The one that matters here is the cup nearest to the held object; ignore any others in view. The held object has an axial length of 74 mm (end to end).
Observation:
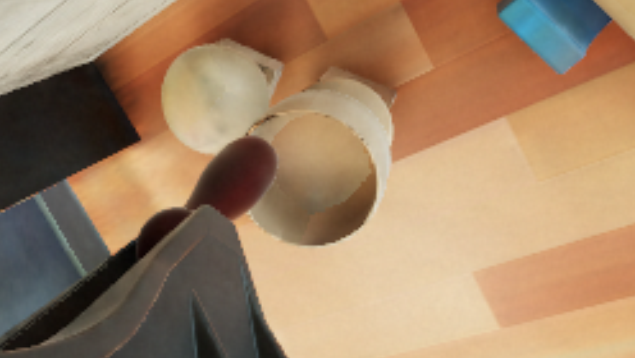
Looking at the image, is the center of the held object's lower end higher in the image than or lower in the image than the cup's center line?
higher
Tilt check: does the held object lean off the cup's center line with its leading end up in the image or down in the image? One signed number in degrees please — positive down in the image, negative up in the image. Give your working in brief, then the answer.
Leading end at (253, 160)
30 mm back along its center line: (222, 194)
If it were straight, that would be at (220, 195)
The difference has a component of 1.8 px up in the image
At about 3.27 px/mm, that's 1.8 / 3.27 = 0.6 mm
Its back end leans asin(0.6 / 30) = 1° that way, so its leading end points down in the image
Answer: 1
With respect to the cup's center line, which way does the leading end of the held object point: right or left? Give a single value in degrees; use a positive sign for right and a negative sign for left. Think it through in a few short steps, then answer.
Leading end at (253, 160)
30 mm back along its center line: (222, 194)
If it were straight, that would be at (220, 195)
The difference has a component of 2.3 px right
At about 3.42 px/mm, that's 2.3 / 3.42 = 0.7 mm
Its back end leans asin(0.7 / 30) = 1° that way, so its leading end points left
Answer: -1
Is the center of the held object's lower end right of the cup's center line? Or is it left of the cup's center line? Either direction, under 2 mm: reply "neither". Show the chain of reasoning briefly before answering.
Leading end at (253, 160), cup at (302, 181)
Gap along the axis ≈ 1.0 mm
Pushed straight in, it lands at (254, 159)
Its miss has a component of 50.3 px left
Scale that way ≈ 3.1 px/mm
Offset = 50.3 / 3.1 = 16.2 mm
Answer: left
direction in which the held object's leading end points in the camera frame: [0.37, -0.37, 0.85]
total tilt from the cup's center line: 2 deg
